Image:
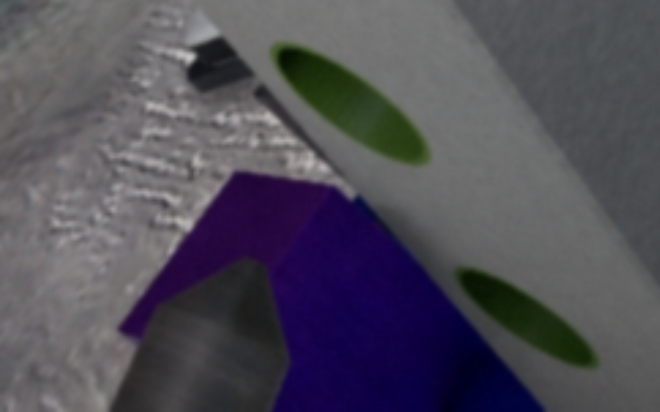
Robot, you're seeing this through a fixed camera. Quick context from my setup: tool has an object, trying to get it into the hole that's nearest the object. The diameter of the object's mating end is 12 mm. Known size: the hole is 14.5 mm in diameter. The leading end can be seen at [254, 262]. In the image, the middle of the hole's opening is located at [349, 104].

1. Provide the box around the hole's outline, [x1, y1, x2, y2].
[276, 47, 423, 160]
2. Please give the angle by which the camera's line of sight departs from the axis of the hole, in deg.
74°
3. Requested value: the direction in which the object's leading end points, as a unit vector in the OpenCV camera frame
[0.36, -0.85, 0.39]
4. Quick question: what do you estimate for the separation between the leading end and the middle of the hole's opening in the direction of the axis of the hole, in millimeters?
13.0 mm
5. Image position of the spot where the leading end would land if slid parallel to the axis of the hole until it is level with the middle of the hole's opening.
[343, 138]
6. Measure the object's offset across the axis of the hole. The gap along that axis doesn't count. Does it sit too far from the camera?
Yes.
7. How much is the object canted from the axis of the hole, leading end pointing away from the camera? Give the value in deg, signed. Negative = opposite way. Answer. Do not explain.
-2
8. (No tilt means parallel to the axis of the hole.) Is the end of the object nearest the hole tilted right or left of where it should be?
left
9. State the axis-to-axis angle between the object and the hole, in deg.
13°
